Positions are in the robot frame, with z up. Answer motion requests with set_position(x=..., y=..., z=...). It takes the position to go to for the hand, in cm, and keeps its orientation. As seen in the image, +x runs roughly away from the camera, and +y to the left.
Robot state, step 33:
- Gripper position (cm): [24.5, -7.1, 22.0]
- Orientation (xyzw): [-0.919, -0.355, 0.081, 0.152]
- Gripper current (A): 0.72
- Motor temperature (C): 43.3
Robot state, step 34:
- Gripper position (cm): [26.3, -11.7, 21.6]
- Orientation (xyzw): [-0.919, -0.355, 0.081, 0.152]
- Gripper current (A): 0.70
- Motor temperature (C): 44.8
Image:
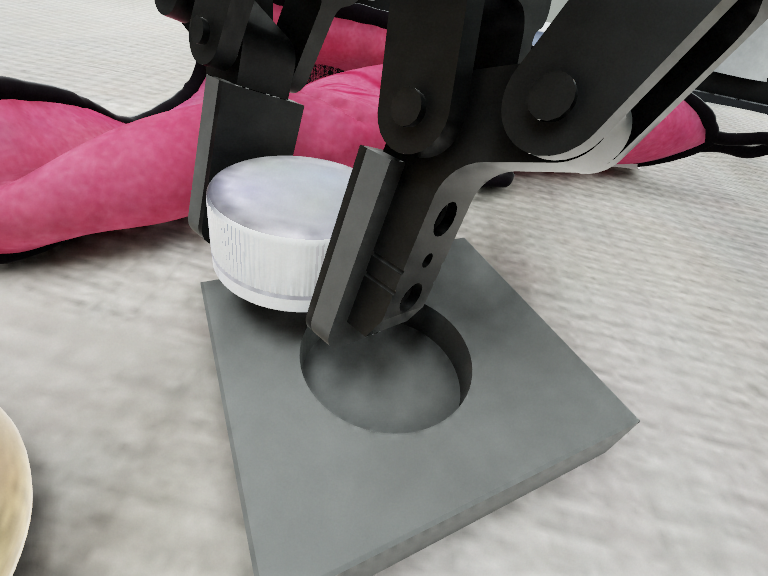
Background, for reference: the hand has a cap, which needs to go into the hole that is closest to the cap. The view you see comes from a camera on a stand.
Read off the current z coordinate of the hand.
21.6 cm
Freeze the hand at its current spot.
set_position(x=26.3, y=-11.7, z=21.6)
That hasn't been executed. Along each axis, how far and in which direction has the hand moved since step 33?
[1.8, -4.6, -0.4]
